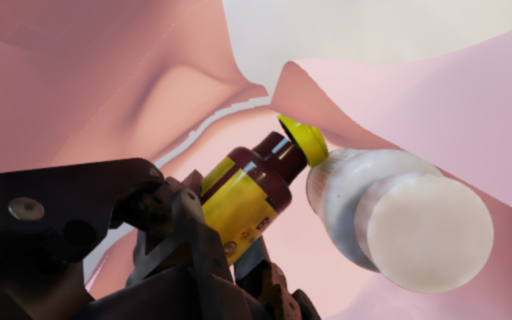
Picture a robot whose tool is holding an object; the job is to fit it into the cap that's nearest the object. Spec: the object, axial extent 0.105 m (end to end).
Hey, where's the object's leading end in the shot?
(288, 149)
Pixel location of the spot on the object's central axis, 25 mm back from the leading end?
(260, 177)
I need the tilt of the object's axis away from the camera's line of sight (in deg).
75°
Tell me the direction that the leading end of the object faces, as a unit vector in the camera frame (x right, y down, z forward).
[0.71, -0.70, 0.13]
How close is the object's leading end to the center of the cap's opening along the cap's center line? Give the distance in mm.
5.3 mm
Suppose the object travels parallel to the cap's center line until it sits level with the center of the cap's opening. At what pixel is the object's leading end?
(295, 144)
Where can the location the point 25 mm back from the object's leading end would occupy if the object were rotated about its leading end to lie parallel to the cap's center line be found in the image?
(255, 170)
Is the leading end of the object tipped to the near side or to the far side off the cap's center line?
Far side
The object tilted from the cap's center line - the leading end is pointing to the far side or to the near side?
Far side
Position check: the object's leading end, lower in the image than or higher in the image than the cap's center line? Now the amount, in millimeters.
Lower, 1.7 mm
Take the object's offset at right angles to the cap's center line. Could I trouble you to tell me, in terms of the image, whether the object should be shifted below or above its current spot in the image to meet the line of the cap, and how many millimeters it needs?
Above, 1.7 mm
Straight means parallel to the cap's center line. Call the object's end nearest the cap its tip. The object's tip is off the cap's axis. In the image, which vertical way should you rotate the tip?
Down
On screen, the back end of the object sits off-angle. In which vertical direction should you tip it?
Up
